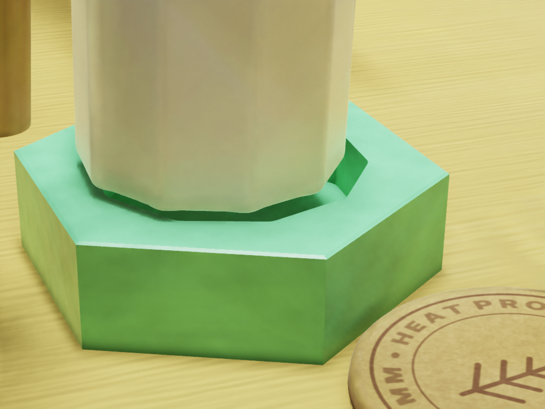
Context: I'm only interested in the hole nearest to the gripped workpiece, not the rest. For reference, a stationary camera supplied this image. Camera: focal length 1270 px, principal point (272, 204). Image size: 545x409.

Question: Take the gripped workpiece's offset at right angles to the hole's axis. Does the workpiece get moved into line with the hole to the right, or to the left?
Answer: right
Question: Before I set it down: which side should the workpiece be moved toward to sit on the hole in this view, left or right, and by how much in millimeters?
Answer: Right, 5.7 millimeters
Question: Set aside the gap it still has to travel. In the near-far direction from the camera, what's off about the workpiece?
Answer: It's too near the camera.
